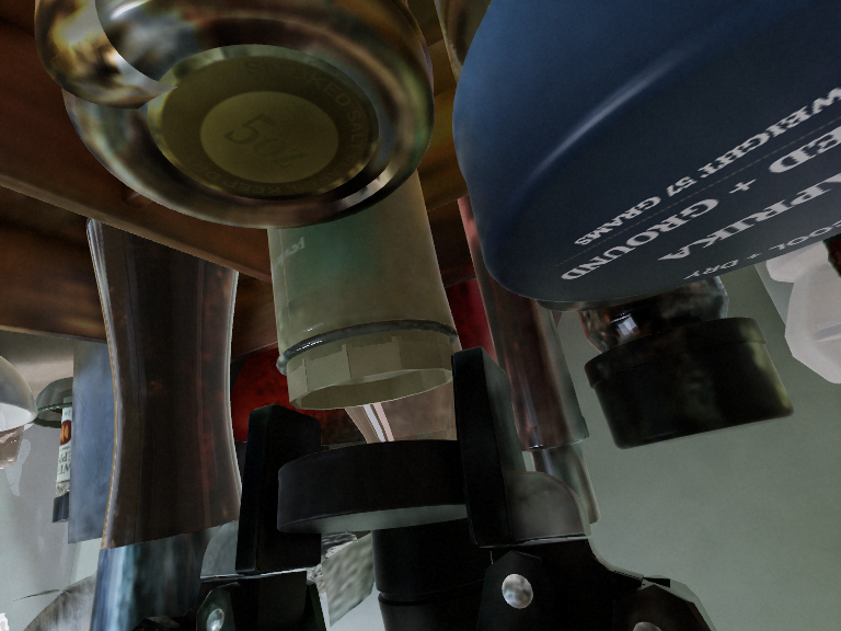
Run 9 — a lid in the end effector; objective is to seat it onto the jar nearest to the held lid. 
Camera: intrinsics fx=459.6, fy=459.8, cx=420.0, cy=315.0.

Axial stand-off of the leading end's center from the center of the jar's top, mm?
19 mm
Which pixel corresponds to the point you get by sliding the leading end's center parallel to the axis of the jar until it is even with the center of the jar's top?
[375, 387]
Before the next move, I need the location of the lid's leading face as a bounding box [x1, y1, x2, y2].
[278, 439, 492, 484]
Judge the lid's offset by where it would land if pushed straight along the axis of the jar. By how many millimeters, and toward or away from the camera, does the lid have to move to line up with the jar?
6 mm away from the camera.
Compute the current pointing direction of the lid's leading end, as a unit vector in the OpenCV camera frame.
[-0.10, -0.88, 0.47]
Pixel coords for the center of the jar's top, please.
[375, 391]
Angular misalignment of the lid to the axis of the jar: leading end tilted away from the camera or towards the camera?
away
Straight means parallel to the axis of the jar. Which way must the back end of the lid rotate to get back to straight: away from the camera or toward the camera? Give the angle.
Away from the camera, 9.4°
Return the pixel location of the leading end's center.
[388, 465]
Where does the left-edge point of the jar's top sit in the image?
[290, 406]
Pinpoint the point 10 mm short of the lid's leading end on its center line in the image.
[390, 511]
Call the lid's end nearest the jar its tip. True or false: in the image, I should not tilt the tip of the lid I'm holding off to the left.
False
